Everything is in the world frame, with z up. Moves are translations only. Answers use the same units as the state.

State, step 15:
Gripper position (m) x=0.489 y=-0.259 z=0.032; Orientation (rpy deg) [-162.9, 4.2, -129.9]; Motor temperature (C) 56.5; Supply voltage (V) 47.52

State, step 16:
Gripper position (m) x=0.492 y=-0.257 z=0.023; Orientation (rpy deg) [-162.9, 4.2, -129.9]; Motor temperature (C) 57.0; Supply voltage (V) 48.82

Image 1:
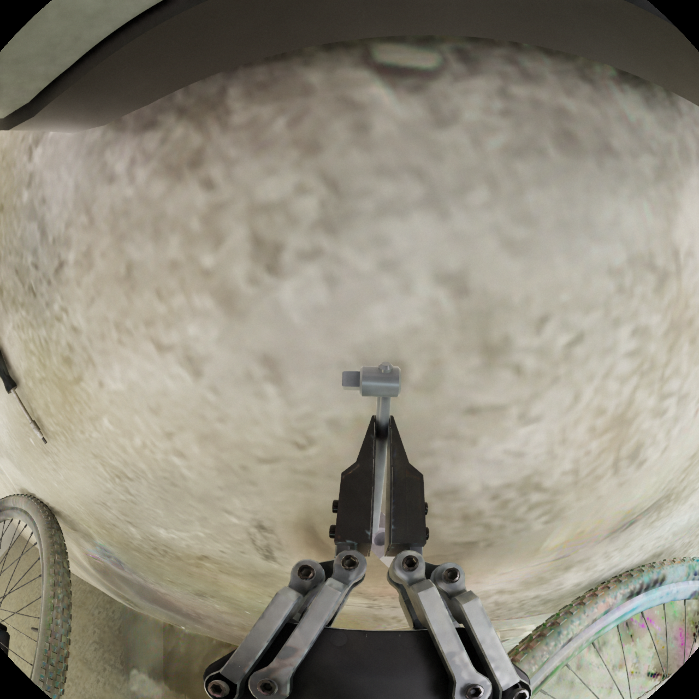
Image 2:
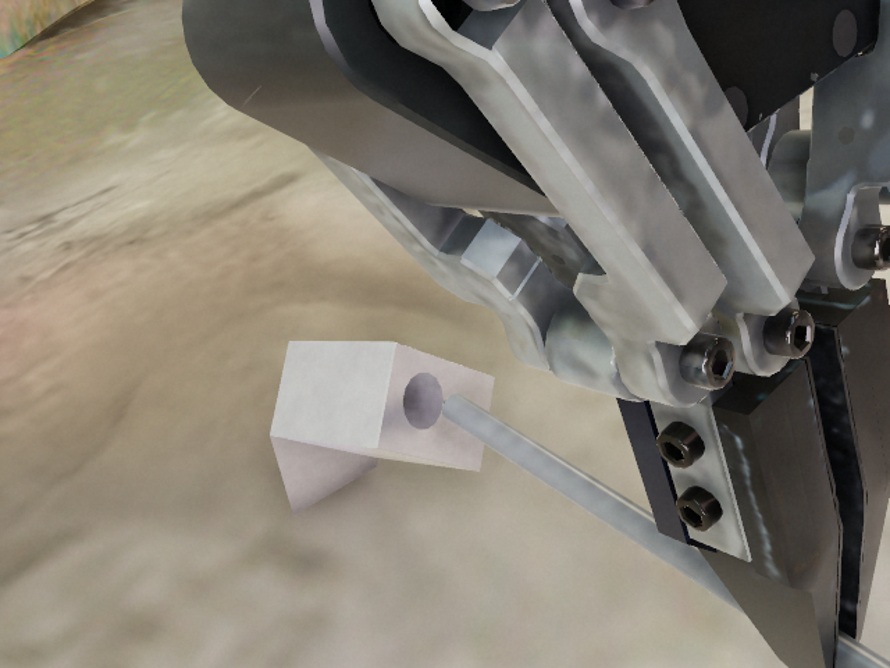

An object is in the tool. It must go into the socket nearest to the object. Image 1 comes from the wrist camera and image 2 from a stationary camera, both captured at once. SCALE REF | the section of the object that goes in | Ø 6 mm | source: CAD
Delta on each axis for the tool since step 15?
x=0.003 y=0.002 z=-0.009

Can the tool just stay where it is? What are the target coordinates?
x=0.492 y=-0.257 z=0.023
